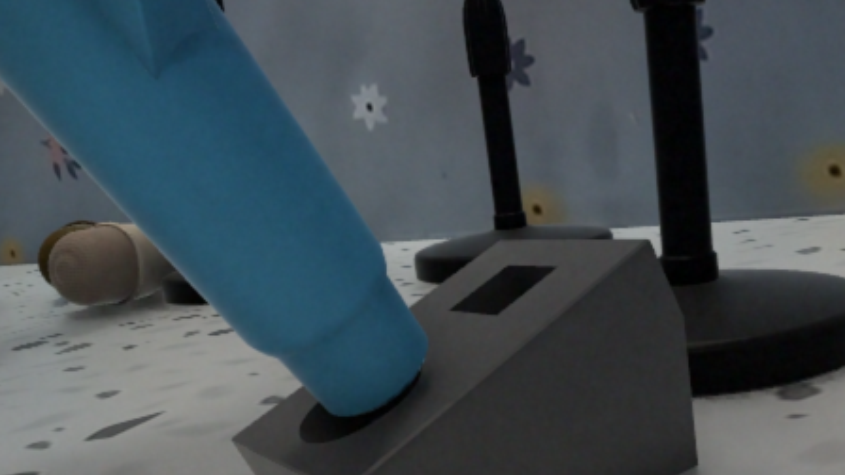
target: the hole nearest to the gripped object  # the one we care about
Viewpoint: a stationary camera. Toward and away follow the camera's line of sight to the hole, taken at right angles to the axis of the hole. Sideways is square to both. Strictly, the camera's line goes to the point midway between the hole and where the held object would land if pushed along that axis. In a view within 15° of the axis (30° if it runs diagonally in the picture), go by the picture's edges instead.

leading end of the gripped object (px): (380, 375)
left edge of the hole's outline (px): (299, 435)
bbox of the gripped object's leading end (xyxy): [328, 332, 432, 421]
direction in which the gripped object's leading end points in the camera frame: [0.46, 0.74, 0.49]
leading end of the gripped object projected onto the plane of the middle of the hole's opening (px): (389, 390)
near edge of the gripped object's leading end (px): (397, 400)
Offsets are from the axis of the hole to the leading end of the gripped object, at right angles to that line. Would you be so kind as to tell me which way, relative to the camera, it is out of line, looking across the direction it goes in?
Toward the camera
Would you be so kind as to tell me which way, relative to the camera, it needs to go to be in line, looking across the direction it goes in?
Away from the camera
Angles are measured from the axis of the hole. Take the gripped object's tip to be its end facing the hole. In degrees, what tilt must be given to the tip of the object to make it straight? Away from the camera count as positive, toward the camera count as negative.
-9°
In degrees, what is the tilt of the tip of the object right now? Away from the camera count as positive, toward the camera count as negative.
+9°
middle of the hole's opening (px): (360, 399)
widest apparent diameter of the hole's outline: 140 px
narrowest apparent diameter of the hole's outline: 50 px
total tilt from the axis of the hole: 11 deg
